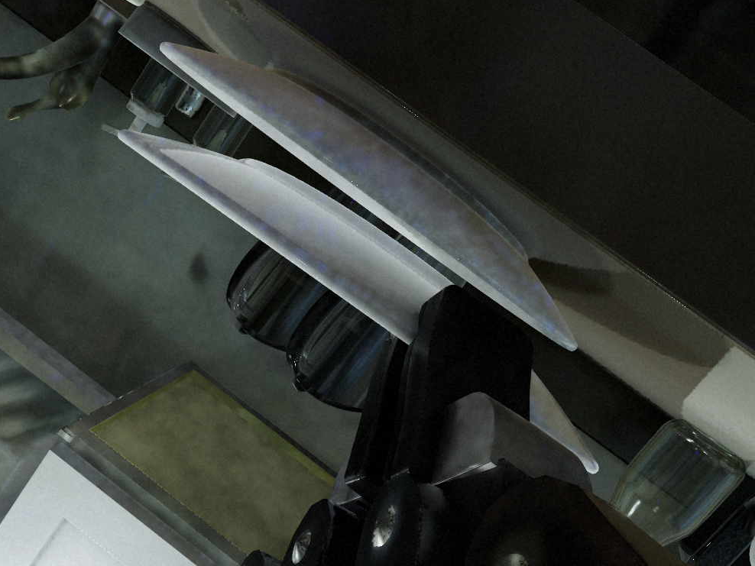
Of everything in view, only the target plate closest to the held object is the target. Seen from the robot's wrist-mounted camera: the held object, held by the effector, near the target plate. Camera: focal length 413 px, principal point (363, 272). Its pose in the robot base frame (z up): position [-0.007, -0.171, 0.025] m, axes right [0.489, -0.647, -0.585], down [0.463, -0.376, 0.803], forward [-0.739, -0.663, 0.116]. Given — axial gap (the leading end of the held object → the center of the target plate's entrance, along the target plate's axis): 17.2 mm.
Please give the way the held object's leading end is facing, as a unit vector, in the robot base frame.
[-0.15, -0.12, -0.98]
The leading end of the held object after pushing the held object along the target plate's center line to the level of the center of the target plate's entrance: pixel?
(403, 231)
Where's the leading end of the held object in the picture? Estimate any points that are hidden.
(379, 264)
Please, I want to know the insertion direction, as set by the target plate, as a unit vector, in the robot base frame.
[0.00, 0.00, -1.00]
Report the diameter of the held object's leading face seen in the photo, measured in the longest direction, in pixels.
349 px
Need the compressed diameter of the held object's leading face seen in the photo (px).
44 px
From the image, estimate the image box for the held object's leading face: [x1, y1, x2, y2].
[241, 155, 529, 360]
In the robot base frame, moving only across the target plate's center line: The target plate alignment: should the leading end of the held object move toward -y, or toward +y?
+y
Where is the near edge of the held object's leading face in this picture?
(407, 246)
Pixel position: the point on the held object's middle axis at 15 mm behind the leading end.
(359, 293)
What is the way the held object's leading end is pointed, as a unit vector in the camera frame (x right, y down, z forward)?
[0.58, -0.81, 0.08]
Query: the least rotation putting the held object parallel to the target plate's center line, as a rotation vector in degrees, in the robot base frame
[7, -9, 0]
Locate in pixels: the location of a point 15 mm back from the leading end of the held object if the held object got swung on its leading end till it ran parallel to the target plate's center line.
(358, 292)
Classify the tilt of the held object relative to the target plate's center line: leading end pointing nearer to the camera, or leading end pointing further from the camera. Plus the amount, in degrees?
further, 11°
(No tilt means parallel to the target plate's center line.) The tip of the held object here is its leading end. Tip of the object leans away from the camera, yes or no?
Yes
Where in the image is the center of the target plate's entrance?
(372, 209)
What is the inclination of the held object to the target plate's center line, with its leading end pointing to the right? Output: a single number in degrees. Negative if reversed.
0
